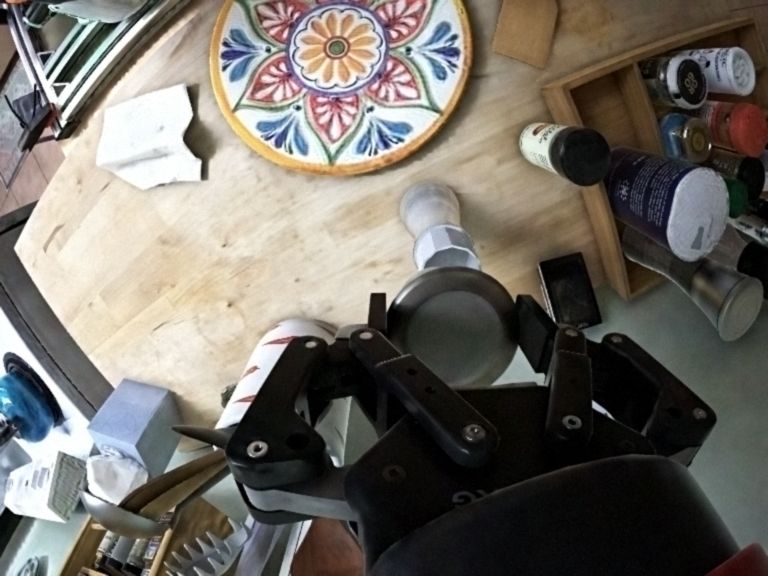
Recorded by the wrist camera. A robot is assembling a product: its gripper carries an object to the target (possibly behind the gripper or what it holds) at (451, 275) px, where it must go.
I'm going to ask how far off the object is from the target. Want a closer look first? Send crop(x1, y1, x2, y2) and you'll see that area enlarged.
crop(330, 190, 560, 420)
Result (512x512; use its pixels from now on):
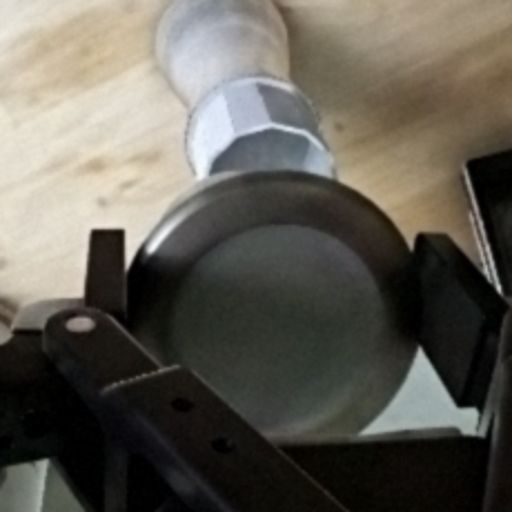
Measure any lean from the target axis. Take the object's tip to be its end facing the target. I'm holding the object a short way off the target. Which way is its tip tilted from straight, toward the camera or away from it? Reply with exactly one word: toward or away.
away
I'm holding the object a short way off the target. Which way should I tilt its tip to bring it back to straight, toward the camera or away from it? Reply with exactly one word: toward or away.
toward
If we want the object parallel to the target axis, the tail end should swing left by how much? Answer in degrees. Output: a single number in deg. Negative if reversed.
5
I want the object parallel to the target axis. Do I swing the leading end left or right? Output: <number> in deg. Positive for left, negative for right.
-5
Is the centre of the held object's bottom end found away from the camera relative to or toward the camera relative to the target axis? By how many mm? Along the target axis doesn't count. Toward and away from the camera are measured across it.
away, 5.9 mm
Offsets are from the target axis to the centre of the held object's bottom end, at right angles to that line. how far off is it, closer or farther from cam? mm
farther, 5.9 mm
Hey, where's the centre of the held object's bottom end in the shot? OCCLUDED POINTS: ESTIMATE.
(237, 256)
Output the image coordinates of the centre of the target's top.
(270, 190)
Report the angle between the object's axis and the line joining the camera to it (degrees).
16°
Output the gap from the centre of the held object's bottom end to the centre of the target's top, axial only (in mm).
22.7 mm
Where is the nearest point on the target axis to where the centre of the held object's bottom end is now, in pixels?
(281, 225)
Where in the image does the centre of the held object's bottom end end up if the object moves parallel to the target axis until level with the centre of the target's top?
(230, 218)
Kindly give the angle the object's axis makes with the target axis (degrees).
15°
